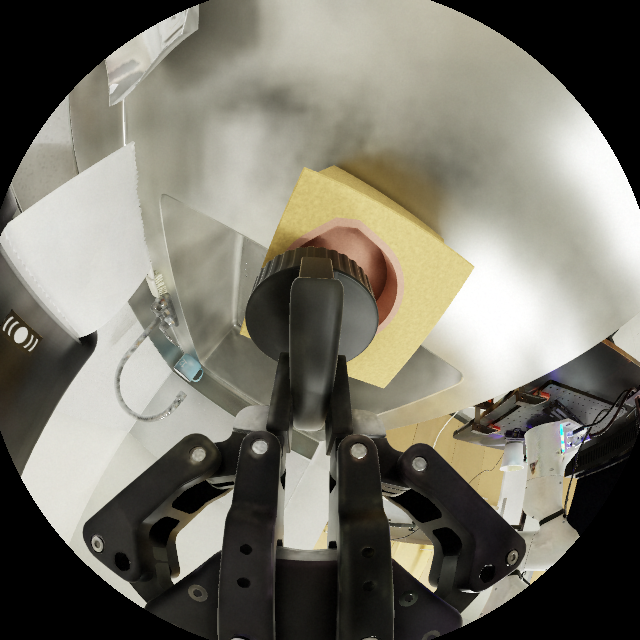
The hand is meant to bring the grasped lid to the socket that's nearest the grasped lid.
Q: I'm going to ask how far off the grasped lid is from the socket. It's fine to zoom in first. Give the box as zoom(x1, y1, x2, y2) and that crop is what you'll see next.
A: zoom(180, 180, 440, 440)
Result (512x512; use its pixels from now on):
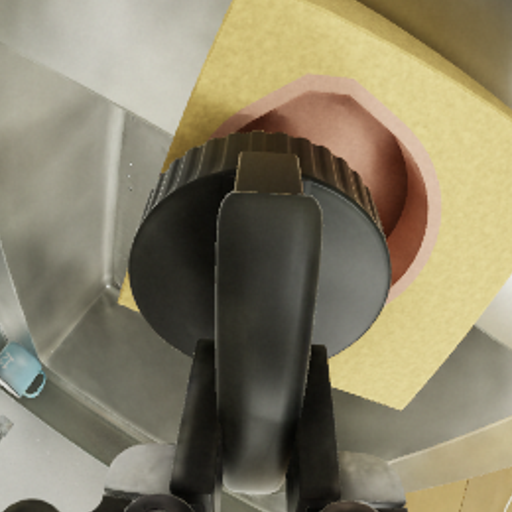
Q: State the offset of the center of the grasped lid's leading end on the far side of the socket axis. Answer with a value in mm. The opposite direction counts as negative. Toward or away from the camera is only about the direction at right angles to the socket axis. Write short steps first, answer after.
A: Leading end at (260, 241), socket at (314, 221)
Gap along the axis ≈ 6.9 mm
Pushed straight in, it lands at (262, 231)
Its miss has a component of 12.7 px away from the camera
Scale that way ≈ 3.04 px/mm
Offset = 12.7 / 3.04 = 4.2 mm
Answer: 4.2
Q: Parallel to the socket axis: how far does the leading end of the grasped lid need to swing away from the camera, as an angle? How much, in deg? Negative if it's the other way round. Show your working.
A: Leading end at (260, 241)
50 mm back along its center line: (256, 380)
If it were straight, that would be at (243, 352)
The difference has a component of 30.2 px away from the camera
At about 3.69 px/mm, that's 30.2 / 3.69 = 8.2 mm
Its back end leans asin(8.2 / 50) = 9° that way, so its leading end points towards the camera
Answer: 9
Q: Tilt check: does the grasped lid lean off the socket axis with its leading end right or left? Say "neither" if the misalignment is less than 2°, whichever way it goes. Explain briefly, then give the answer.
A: Leading end at (260, 241)
50 mm back along its center line: (256, 380)
If it were straight, that would be at (243, 352)
The difference has a component of 12.5 px right
At about 4.93 px/mm, that's 12.5 / 4.93 = 2.5 mm
Its back end leans asin(2.5 / 50) = 3° that way, so its leading end points left
Answer: left
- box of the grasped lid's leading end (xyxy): [142, 130, 379, 325]
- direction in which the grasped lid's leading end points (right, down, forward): [-0.01, -0.63, 0.77]
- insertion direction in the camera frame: [0.04, -0.50, 0.87]
